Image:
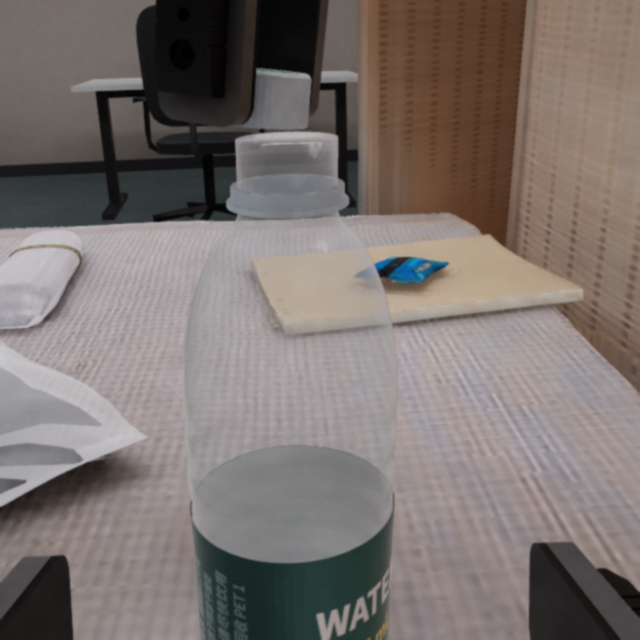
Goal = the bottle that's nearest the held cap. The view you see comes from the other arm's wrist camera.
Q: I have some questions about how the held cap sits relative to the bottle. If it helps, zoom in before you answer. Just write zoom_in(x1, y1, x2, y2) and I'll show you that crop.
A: zoom_in(110, 0, 410, 300)
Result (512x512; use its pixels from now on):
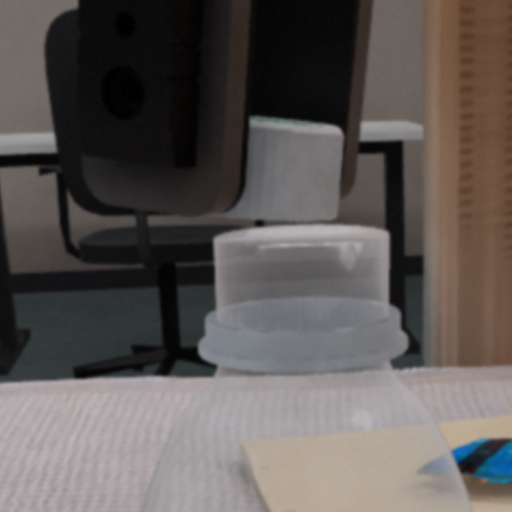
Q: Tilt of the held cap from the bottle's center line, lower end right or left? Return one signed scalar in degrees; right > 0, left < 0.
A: -6.6
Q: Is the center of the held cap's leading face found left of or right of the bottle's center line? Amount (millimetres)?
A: Left, 9.8 mm
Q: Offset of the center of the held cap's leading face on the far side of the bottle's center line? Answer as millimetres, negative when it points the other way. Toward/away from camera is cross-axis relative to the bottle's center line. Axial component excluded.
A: 4.1
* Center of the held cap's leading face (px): x=234, y=208
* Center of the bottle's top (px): x=301, y=235
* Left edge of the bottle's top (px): x=212, y=238
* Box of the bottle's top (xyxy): [213, 224, 389, 247]
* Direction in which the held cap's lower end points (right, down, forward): [-0.09, 0.94, 0.33]
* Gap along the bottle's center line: 3.8 mm
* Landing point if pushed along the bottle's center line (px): x=235, y=234
